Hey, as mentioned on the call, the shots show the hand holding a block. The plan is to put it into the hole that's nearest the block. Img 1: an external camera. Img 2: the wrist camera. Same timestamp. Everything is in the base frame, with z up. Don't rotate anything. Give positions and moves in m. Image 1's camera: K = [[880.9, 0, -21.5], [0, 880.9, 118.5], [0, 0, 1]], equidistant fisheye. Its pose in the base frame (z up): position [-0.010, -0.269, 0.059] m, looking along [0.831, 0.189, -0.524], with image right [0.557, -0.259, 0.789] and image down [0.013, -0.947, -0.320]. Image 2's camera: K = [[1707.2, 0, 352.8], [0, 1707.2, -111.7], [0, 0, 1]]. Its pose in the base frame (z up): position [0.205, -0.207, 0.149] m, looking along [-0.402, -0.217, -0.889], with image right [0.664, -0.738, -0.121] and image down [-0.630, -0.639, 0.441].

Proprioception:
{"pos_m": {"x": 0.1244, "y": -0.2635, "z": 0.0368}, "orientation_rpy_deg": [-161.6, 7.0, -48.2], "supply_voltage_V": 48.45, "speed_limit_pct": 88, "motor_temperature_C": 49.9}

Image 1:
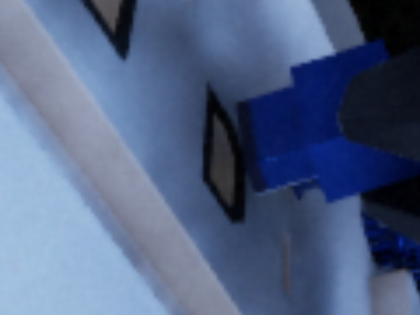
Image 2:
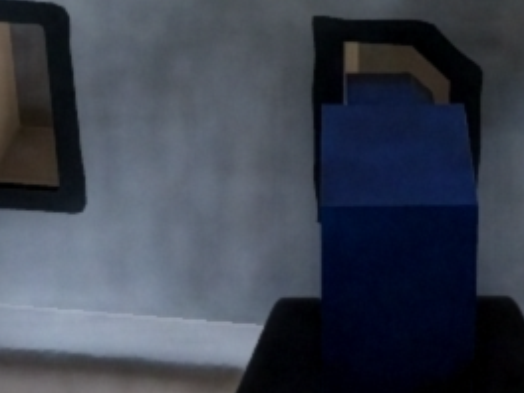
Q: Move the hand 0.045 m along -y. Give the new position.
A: {"x": 0.1244, "y": -0.3085, "z": 0.0368}

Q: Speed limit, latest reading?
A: 88%
